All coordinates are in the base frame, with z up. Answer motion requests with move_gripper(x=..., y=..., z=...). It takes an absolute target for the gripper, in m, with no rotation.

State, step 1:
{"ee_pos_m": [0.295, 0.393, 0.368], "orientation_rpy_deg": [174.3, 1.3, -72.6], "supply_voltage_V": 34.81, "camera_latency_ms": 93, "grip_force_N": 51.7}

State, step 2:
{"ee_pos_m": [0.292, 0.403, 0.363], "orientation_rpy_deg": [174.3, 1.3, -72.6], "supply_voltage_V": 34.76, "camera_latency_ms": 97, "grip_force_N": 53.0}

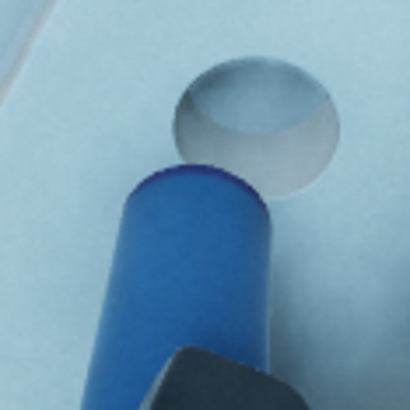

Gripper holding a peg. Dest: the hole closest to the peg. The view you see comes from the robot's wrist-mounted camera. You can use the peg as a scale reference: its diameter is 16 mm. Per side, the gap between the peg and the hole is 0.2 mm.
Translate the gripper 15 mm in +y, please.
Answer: move_gripper(x=0.292, y=0.418, z=0.363)
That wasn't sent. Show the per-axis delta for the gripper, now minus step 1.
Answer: [-0.003, 0.010, -0.005]
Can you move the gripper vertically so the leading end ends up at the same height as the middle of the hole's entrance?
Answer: move_gripper(x=0.292, y=0.403, z=0.362)
